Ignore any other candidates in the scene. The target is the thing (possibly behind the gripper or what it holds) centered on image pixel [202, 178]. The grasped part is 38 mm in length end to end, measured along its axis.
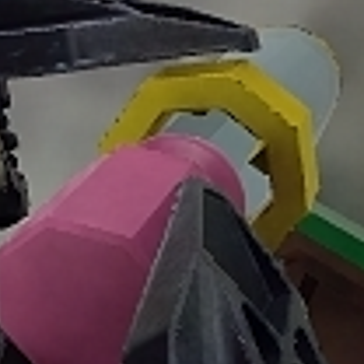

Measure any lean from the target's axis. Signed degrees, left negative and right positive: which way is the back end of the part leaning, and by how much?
-6°

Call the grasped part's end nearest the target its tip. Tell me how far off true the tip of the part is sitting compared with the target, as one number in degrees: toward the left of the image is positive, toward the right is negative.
-6°

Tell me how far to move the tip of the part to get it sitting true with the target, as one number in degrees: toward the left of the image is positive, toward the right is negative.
6°

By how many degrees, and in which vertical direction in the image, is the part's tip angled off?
9° up

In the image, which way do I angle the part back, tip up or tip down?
Tip down

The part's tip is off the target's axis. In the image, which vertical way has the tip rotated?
Up
